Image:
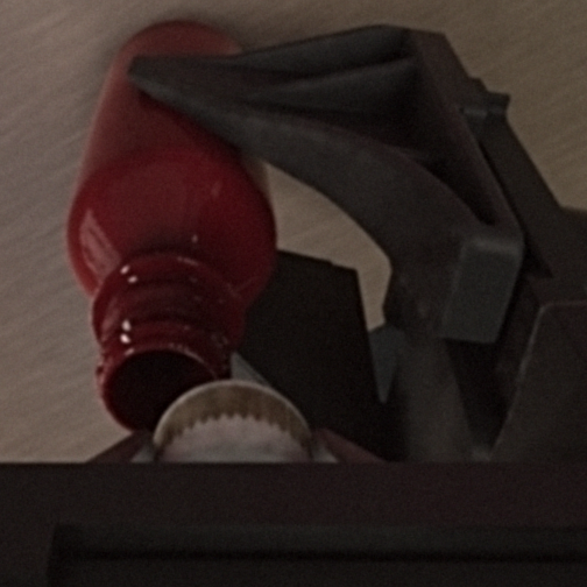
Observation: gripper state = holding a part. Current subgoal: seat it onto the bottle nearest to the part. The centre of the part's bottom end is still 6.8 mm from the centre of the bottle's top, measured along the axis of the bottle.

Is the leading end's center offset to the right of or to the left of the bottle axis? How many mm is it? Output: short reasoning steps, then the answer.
Leading end at (232,454), bottle at (162,393)
Gap along the axis ≈ 6.8 mm
Pushed straight on, it lands at (231,424)
Its miss has a component of 68.8 px to the right
Scale that way ≈ 5.13 px/mm
Offset = 68.8 / 5.13 = 13.4 mm
So: Right, 13.4 mm
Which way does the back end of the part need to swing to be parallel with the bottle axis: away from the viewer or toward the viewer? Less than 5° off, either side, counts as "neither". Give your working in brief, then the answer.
If it were straight, the part would be seen about 49° from end-on
It's seen about 37° from end-on
Its back end leans 49 - 37 = 12° toward the viewer, so its leading end points away from the viewer
So: Away
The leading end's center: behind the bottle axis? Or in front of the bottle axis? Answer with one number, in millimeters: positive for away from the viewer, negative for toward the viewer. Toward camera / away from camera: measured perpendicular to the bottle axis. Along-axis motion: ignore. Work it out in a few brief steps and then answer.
Leading end at (232,454), bottle at (162,393)
Gap along the axis ≈ 6.8 mm
Pushed straight on, it lands at (231,424)
Its miss has a component of 28.6 px away from the viewer
Scale that way ≈ 3.98 px/mm
Offset = 28.6 / 3.98 = 7.2 mm
So: 7.2
